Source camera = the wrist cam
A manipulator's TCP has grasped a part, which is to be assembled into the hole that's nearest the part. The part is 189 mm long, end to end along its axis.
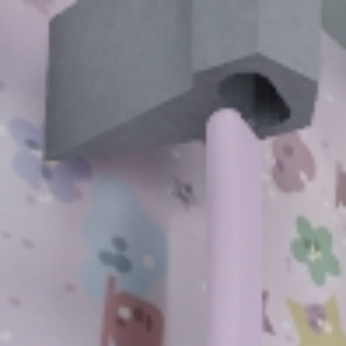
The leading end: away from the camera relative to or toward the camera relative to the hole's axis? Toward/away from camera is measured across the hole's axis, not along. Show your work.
Leading end at (235, 125), hole at (255, 101)
Gap along the axis ≈ 7.7 mm
Pushed straight in, it lands at (235, 92)
Its miss has a component of 7.9 px toward the camera
Scale that way ≈ 3.0 px/mm
Offset = 7.9 / 3.0 = 2.6 mm
Answer: Toward
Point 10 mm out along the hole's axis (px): (254, 144)
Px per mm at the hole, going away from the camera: 3.0
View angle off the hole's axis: 55°
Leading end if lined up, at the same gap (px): (254, 134)
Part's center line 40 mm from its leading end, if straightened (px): (232, 304)
